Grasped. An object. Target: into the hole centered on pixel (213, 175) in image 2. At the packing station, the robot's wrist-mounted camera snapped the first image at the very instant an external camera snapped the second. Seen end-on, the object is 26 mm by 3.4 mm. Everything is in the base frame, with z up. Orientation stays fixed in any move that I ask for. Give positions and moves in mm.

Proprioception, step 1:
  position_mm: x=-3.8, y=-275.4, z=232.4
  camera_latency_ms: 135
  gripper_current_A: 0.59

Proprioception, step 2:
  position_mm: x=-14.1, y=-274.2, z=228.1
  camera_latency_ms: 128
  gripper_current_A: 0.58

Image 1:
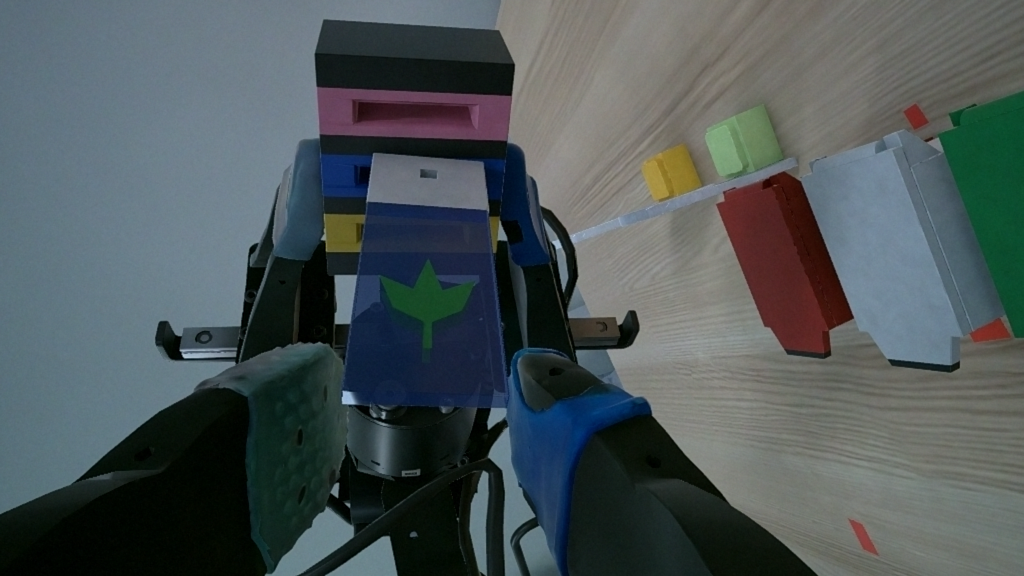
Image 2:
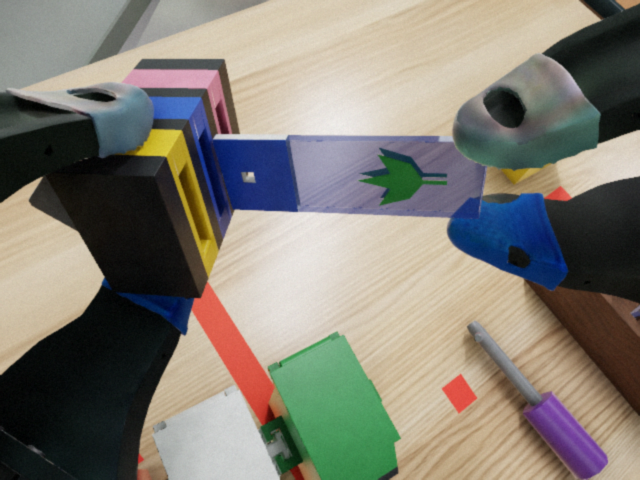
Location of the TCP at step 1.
x=-3.8, y=-275.4, z=232.4
